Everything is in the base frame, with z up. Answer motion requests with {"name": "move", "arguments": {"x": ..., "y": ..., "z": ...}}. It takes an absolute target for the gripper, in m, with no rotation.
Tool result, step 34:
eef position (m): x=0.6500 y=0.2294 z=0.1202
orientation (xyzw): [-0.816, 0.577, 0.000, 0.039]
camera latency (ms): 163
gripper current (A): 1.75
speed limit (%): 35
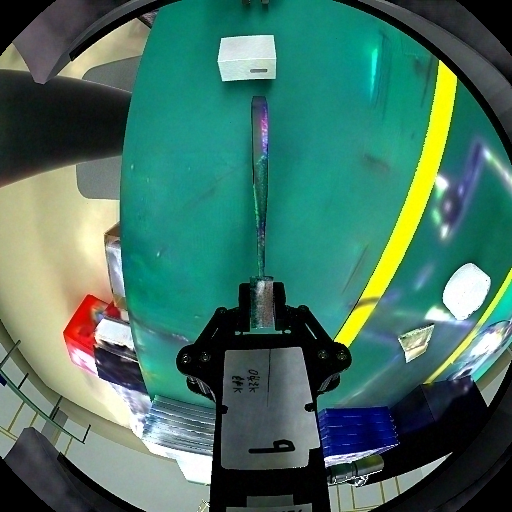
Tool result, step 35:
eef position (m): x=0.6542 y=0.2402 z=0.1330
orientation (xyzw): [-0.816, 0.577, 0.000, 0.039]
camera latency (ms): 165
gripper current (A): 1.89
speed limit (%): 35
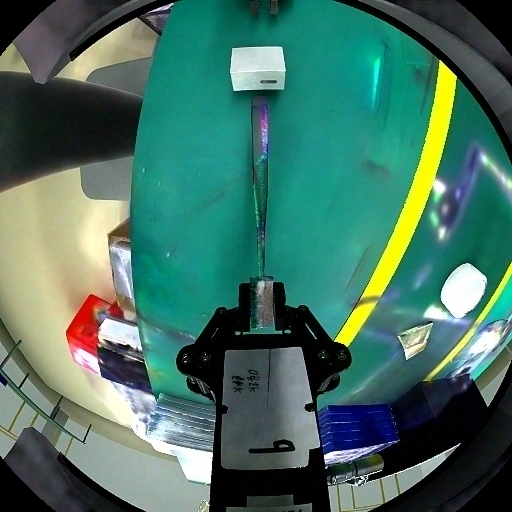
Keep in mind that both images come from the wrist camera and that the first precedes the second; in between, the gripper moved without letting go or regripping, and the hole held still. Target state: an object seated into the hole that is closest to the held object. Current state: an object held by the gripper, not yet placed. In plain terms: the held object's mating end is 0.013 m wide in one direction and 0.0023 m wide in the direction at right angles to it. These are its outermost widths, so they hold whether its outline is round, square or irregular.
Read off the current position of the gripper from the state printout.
x=0.6542 y=0.2402 z=0.1330
